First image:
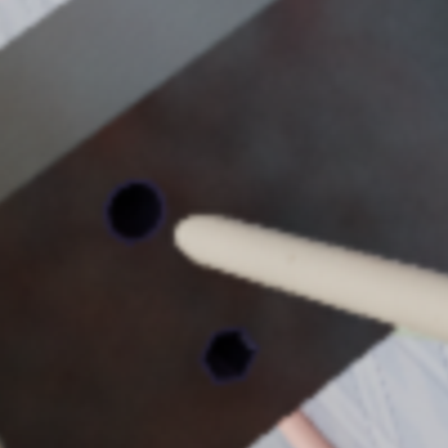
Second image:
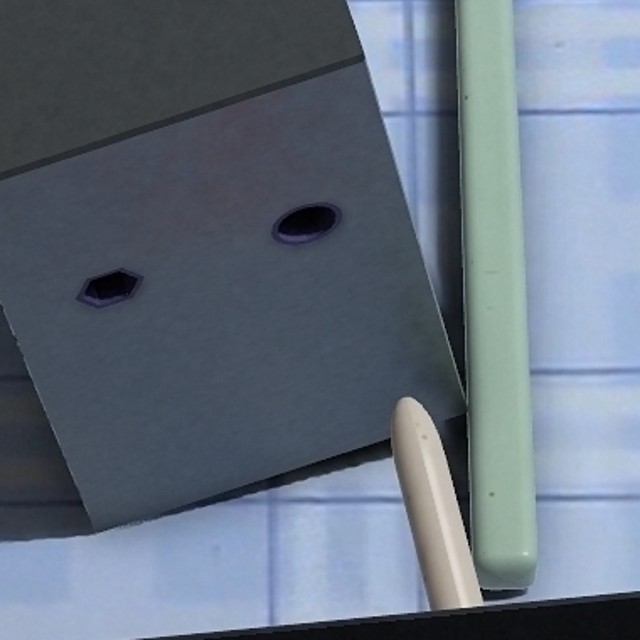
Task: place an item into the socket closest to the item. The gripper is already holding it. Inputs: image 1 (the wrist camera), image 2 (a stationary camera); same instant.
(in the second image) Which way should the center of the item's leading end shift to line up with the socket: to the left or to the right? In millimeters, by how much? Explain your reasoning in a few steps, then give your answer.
Leading end at x=404, y=397, socket at x=306, y=223
Gap along the axis ≈ 23.5 mm
Pushed straight in, it lands at x=341, y=210
Its miss has a component of 37.3 px to the right
Scale that way ≈ 9.56 px/mm
Offset = 37.3 / 9.56 = 3.9 mm
So: 3.9 mm left

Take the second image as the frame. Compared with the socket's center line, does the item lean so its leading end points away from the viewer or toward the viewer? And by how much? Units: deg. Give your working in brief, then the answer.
Leading end at x=404, y=397
10 mm back along its center line: x=427, y=487
If it were straight, that would be at x=431, y=478
The difference has a component of 9.5 px away from the viewer
At about 4.66 px/mm, that's 9.5 / 4.66 = 2.0 mm
Its rear end leans asin(2.0 / 10) = 12° that way, so its leading end points toward the viewer
So: 12° toward
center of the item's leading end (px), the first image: x=181, y=231
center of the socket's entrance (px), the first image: x=135, y=211
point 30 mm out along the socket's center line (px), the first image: x=222, y=272
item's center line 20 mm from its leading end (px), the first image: x=283, y=261
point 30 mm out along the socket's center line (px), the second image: x=385, y=463
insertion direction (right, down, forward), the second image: [-0.25, -0.81, 0.53]
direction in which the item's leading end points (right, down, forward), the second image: [-0.22, -0.91, 0.35]
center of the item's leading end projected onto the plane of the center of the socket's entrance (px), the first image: x=115, y=186
